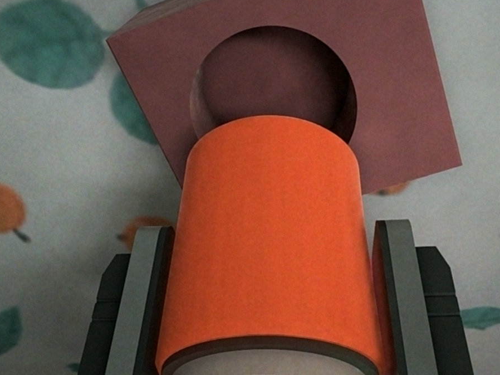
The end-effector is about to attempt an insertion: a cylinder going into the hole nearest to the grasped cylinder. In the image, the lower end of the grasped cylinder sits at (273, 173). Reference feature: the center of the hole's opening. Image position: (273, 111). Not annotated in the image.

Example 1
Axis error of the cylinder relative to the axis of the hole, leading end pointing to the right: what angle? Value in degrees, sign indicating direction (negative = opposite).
-2
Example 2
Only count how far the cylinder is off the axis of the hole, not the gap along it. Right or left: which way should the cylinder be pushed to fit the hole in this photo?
It should be pushed to the left.
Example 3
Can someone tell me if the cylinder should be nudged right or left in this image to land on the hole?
It should be nudged left.
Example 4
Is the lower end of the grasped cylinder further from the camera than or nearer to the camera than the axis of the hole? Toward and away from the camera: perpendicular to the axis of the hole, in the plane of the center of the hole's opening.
further
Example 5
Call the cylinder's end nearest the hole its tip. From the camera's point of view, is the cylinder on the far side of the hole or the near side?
The far side
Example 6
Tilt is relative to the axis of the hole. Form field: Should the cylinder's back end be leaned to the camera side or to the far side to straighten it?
The back end should be leaned 24° to the camera side.
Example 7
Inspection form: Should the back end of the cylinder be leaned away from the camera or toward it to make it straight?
The back end should be leaned 24° toward the camera.
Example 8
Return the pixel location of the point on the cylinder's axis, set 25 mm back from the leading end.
(270, 260)
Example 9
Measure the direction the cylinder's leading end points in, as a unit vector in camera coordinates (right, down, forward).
[0.02, -0.78, 0.63]
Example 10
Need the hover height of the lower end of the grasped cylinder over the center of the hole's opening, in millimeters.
13
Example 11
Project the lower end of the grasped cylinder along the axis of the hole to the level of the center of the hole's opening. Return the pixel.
(274, 151)
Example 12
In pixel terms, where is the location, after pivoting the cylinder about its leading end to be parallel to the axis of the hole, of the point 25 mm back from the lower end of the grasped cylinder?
(269, 228)
